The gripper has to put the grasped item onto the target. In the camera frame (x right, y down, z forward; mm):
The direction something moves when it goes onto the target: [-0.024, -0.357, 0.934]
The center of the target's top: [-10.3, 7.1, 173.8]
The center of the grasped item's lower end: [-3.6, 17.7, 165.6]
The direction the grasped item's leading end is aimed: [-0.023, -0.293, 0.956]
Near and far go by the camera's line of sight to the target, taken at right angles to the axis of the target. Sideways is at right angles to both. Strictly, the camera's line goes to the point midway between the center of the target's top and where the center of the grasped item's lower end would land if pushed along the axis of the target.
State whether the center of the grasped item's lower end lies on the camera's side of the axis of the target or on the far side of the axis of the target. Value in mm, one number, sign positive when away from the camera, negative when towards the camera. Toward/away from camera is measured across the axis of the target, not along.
6.6
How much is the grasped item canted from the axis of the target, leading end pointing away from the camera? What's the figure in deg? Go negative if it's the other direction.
3.9
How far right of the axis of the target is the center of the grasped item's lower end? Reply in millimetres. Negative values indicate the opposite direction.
6.7
